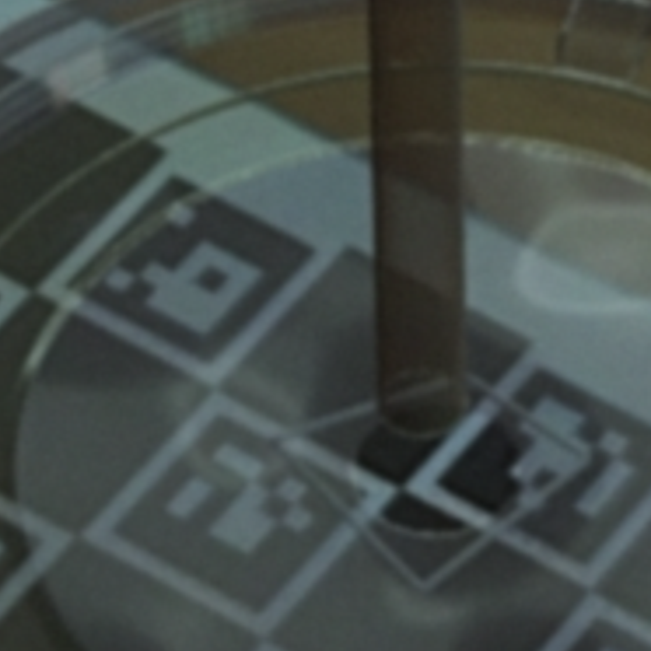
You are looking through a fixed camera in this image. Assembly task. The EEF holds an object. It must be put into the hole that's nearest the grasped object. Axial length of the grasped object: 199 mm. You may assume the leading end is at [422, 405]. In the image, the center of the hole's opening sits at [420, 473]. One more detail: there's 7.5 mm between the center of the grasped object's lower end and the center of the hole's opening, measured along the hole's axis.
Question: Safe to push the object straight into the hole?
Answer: Yes. It's lined up and straight, so push it straight in.
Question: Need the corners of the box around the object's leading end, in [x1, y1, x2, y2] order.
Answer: [376, 371, 467, 439]
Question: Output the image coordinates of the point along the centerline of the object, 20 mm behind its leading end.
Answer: [418, 197]
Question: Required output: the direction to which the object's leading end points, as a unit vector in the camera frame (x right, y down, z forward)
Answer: [-0.01, 0.69, 0.73]
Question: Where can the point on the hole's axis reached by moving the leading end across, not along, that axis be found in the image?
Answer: [419, 399]
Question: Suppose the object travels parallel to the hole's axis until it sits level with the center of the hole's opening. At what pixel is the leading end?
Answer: [423, 478]
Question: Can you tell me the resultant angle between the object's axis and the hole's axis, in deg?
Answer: 1.3 degrees
